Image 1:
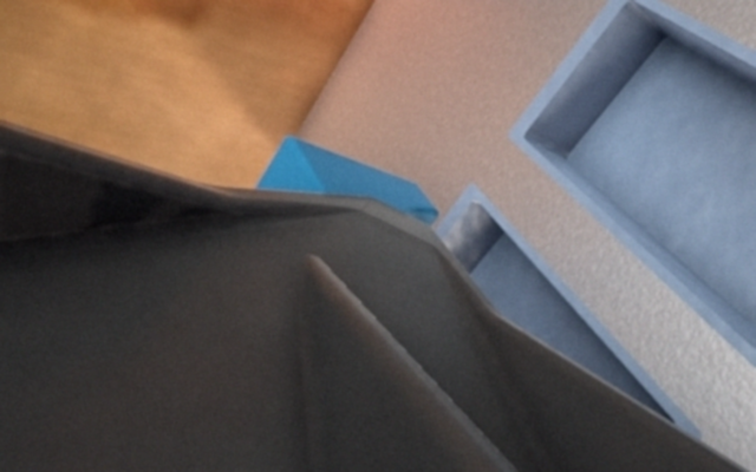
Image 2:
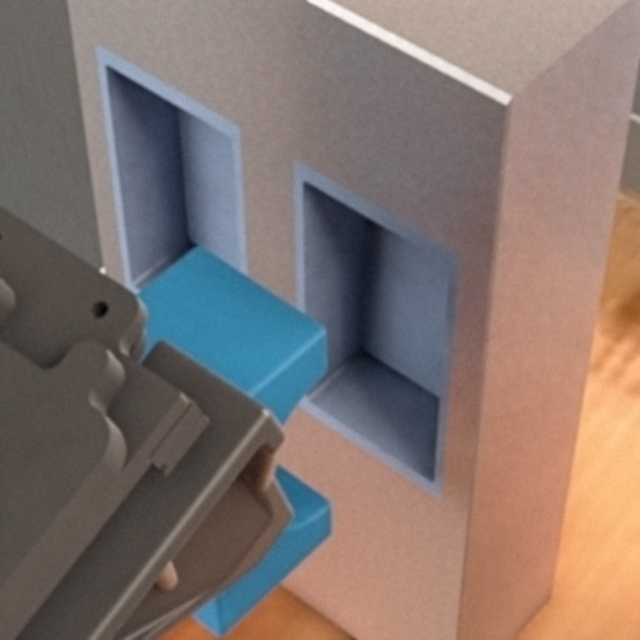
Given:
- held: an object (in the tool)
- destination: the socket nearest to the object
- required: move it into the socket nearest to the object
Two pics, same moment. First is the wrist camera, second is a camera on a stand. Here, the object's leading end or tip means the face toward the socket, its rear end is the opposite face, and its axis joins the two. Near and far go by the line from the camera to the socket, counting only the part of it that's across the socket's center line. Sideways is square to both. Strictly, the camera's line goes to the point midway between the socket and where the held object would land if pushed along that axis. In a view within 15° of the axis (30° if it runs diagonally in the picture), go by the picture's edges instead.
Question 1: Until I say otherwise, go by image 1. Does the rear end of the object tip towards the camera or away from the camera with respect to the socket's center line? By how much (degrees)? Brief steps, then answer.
Leading end at (444, 347)
10 mm back along its center line: (404, 342)
If it were straight, that would be at (404, 344)
The difference has a component of 0.1 px away from the camera
At about 4.43 px/mm, that's 0.1 / 4.43 = 0.0 mm
Its rear end leans asin(0.0 / 10) = 0° that way
Answer: 0°
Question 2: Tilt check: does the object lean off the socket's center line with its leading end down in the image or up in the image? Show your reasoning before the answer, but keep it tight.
Leading end at (444, 347)
10 mm back along its center line: (404, 342)
If it were straight, that would be at (404, 344)
The difference has a component of 2.1 px up in the image
At about 6.29 px/mm, that's 2.1 / 6.29 = 0.3 mm
Its rear end leans asin(0.3 / 10) = 2° that way, so its leading end points down in the image
Answer: Down
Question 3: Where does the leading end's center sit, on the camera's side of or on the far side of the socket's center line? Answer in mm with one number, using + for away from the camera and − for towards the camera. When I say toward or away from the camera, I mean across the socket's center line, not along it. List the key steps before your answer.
Image 1: leading end at (444, 347), socket at (506, 349)
Image 2: leading end at (269, 395), socket at (371, 338)
Let g be the gap along the axis, d the offset away from image 1's camera, and s the offset downward in image 1
s ≈ 0.5 mm
In image 1 it looks 10.4 mm out along the axis: 0.57 g + 0.82 d = 10.4
In image 2 it looks 20.6 mm out along the axis: 0.85 g + 0.14 d - 0.5 s = 20.6
Solving: g = 25.3 mm, d = -4.9 mm
Answer: -4.9
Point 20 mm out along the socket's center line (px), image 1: (443, 344)
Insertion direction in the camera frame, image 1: [0.73, 0.17, 0.66]
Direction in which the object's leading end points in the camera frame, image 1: [0.73, 0.20, 0.66]
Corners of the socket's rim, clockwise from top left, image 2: (302, 178), (449, 264), (434, 484), (306, 399)
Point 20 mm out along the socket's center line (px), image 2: (301, 400)
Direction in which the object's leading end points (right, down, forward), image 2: [0.67, -0.57, 0.48]
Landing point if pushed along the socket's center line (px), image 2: (358, 317)
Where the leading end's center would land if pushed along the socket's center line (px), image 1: (527, 353)
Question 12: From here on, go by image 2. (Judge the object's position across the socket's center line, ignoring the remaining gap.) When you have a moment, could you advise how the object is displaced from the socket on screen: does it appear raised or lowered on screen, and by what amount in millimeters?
Raised, 4.6 mm
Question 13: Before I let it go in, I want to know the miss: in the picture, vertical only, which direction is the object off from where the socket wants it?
Up
